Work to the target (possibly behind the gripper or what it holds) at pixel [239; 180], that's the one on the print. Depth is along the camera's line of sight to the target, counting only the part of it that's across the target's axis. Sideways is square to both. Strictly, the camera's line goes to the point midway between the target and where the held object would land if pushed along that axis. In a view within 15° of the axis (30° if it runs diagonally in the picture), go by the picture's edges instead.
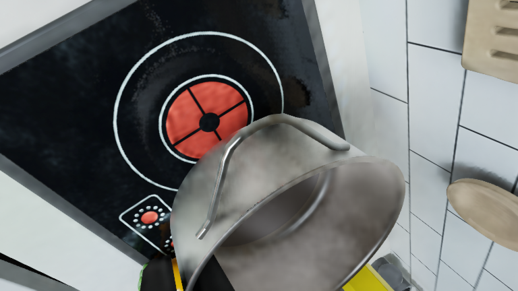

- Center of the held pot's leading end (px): [259, 192]
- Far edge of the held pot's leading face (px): [283, 228]
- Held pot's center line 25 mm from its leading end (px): [279, 221]
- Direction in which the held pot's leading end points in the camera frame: [-0.46, -0.52, 0.72]
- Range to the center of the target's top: 21.7 cm
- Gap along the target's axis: 40.2 mm
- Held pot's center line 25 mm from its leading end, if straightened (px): [279, 220]
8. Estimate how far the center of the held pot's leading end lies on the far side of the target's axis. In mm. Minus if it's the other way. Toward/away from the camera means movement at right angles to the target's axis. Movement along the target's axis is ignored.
-19.9
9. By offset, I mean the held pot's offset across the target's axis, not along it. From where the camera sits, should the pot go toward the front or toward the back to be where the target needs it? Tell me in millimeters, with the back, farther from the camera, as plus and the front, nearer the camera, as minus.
+19.9 mm
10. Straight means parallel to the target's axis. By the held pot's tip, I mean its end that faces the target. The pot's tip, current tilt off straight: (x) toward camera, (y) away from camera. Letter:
x
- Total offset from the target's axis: 20.9 mm
